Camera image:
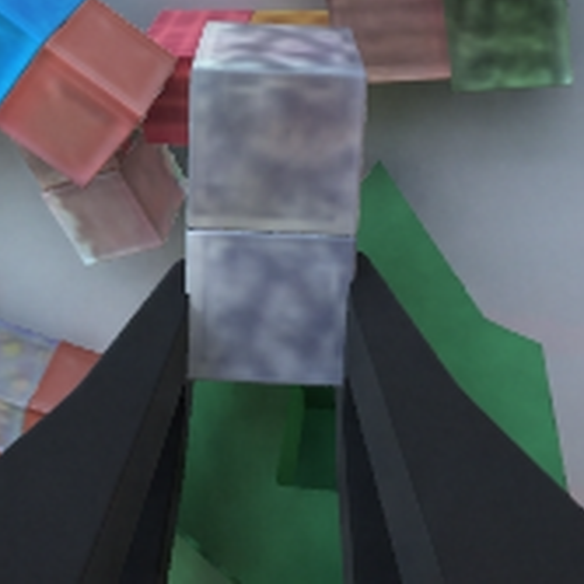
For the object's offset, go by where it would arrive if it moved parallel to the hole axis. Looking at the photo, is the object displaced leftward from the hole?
Yes

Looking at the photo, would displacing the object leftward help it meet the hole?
No

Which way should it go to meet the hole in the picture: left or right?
Right

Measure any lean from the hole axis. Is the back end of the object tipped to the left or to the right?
right

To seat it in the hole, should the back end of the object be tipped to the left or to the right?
left

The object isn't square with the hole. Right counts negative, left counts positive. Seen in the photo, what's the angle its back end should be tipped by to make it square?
9°

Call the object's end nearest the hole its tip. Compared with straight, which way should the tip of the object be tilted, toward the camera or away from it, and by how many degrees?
Away from the camera, 10°

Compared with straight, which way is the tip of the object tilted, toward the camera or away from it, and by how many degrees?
Toward the camera, 10°

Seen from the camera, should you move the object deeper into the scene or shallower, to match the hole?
Deeper

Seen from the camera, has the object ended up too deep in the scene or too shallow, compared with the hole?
Too shallow

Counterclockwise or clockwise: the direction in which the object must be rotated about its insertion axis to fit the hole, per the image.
clockwise
